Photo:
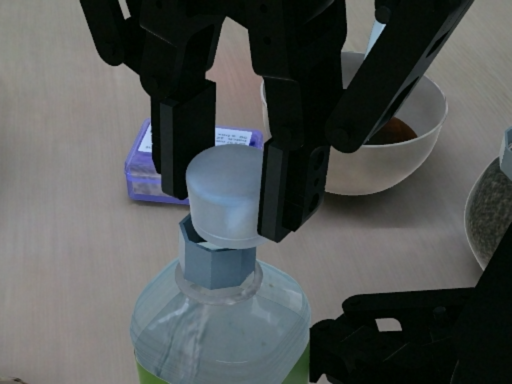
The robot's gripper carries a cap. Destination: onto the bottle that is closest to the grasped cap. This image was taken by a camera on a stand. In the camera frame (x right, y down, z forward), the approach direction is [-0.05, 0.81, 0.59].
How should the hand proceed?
Tilt the cap's rear end 3° right and 4° to the far side, pivoting on its leading end. Move the cap 7 mm left and 1 mm to the far side. Then slide it straight on.
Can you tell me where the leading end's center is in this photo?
(238, 217)
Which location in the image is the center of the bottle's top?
(218, 227)
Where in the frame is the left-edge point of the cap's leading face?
(191, 217)
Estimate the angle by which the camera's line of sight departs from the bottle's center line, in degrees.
52°
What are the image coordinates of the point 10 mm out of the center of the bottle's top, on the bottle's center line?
(219, 204)
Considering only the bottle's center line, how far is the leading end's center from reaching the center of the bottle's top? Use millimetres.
6 mm
